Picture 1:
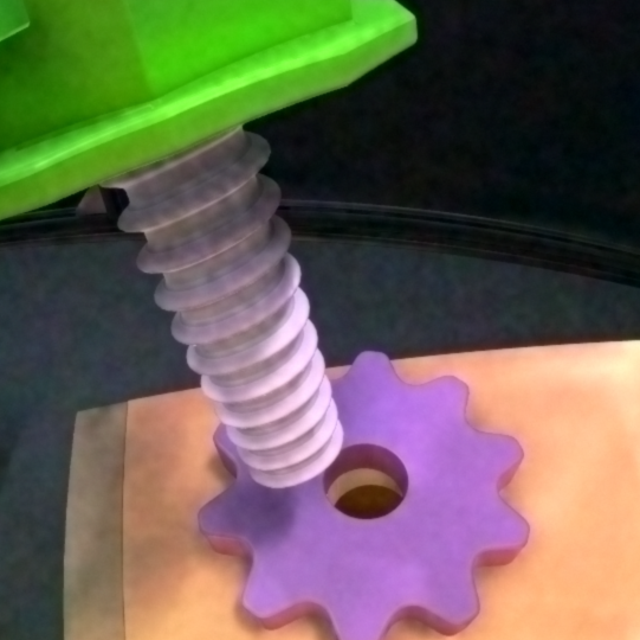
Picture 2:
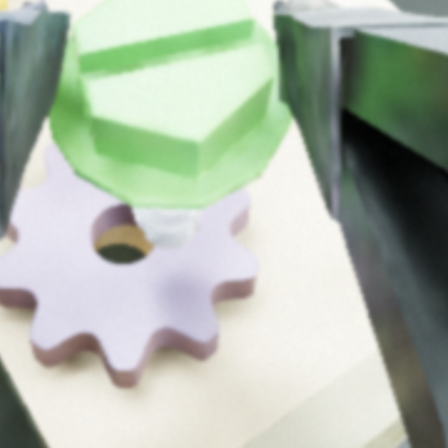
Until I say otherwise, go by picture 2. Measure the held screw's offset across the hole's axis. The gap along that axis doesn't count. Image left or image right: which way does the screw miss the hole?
Image right
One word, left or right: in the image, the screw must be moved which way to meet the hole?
left
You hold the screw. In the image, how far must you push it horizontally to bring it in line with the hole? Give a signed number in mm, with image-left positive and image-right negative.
+8.7 mm
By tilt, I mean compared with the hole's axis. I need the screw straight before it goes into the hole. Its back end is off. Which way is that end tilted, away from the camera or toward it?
Toward the camera.
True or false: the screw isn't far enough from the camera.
True
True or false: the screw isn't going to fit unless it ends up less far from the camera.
False
